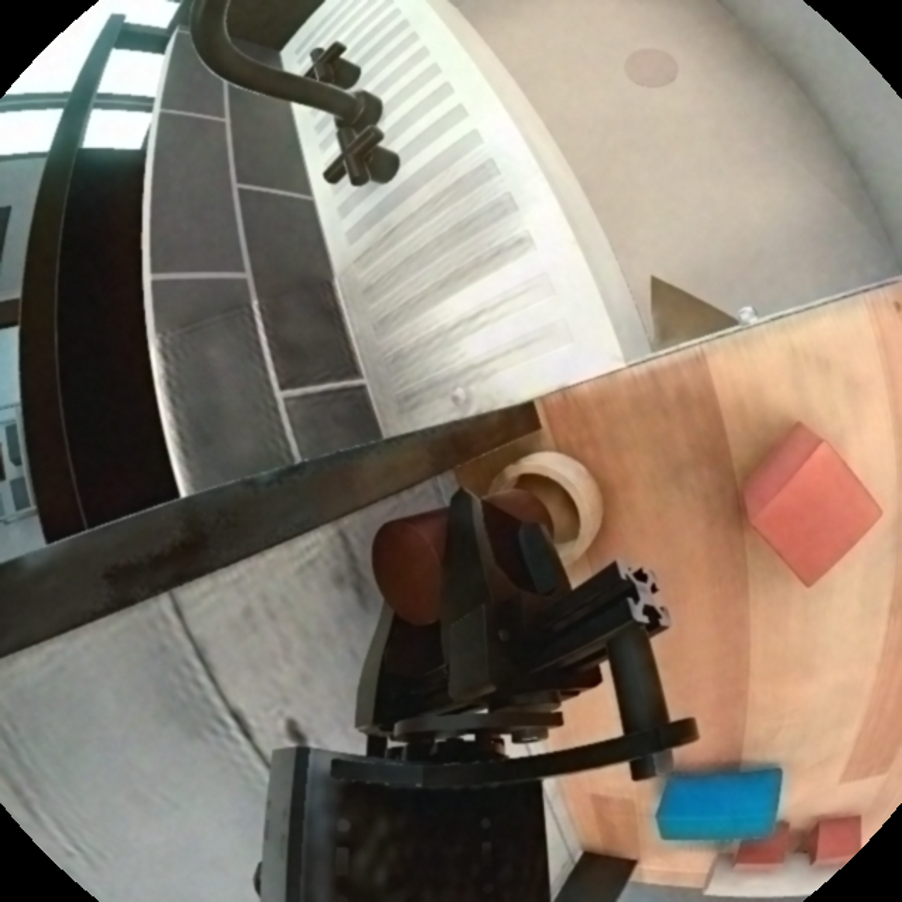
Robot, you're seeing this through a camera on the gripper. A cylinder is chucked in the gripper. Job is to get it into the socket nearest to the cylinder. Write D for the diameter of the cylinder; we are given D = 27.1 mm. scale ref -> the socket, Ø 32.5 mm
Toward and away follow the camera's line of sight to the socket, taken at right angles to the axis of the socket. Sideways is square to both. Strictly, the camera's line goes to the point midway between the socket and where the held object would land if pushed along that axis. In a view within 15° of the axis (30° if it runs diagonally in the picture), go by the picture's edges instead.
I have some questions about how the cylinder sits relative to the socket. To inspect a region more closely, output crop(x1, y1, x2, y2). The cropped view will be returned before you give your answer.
crop(380, 400, 700, 720)
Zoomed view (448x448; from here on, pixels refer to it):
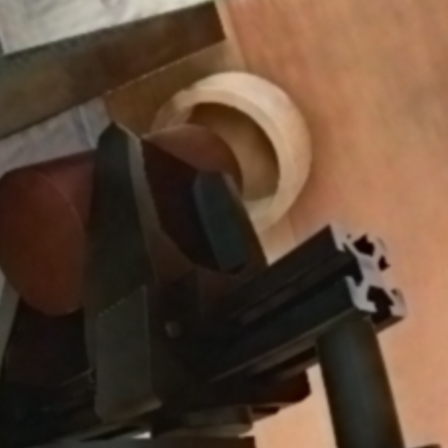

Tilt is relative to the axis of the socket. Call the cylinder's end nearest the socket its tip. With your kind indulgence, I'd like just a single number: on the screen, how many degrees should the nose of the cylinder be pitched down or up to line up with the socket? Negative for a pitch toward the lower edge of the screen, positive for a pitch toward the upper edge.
+10°

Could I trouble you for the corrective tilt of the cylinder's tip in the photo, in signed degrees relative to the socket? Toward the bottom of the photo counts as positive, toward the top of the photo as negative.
-10°

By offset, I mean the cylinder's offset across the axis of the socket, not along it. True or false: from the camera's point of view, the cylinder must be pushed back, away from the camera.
False

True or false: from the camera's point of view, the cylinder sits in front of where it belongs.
False

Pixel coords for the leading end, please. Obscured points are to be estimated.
[194, 179]

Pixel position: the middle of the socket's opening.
[215, 167]

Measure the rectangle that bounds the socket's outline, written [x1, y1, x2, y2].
[158, 102, 279, 226]

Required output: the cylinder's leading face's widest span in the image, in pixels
112

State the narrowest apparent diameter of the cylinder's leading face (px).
91

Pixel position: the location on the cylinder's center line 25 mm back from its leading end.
[128, 207]

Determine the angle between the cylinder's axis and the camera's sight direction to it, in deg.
36

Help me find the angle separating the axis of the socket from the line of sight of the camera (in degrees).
33

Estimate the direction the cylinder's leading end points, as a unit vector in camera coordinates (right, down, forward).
[0.67, -0.08, 0.73]

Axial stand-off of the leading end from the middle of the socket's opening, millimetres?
5.9 mm

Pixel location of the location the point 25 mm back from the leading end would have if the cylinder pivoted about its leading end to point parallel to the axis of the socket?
[139, 226]

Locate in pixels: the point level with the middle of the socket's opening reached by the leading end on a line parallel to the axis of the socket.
[204, 170]

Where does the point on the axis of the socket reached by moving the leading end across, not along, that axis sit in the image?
[205, 176]
